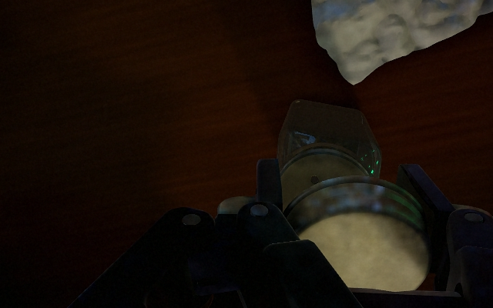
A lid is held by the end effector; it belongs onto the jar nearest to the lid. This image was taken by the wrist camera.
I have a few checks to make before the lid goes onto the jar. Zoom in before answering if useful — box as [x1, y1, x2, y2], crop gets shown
[230, 58, 480, 308]
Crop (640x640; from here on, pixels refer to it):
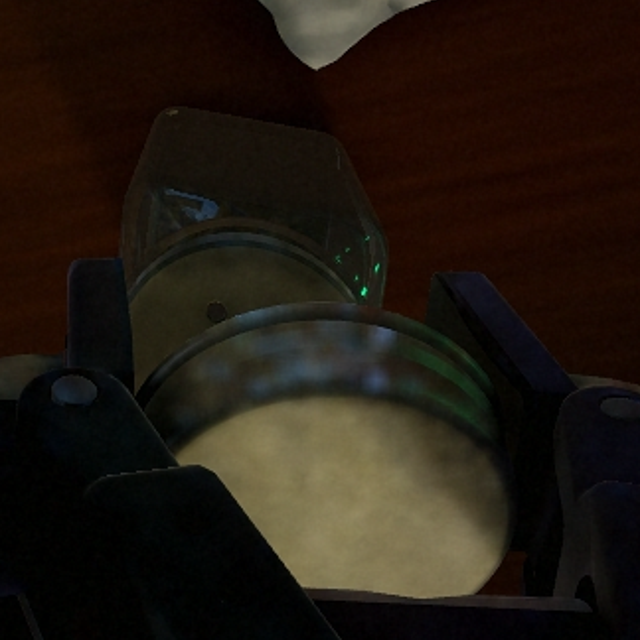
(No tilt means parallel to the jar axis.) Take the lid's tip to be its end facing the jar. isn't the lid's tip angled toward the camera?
yes
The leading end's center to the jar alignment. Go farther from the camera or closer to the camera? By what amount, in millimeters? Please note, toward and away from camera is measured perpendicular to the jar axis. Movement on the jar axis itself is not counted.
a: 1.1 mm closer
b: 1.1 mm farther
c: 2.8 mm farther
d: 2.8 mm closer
c
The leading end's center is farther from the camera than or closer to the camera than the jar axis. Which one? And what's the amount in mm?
closer, 2.8 mm
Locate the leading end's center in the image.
(310, 450)
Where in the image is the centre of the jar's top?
(242, 379)
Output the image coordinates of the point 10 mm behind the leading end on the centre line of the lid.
(325, 516)
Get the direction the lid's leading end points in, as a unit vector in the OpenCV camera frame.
[0.02, -0.60, 0.80]
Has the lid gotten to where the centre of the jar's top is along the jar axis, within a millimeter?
no
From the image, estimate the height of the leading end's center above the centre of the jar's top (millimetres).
35.5 mm
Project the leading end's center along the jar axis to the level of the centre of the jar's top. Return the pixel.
(288, 355)
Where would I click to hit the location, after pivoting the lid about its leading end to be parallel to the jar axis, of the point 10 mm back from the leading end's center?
(319, 486)
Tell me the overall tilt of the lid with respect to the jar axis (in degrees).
24 degrees
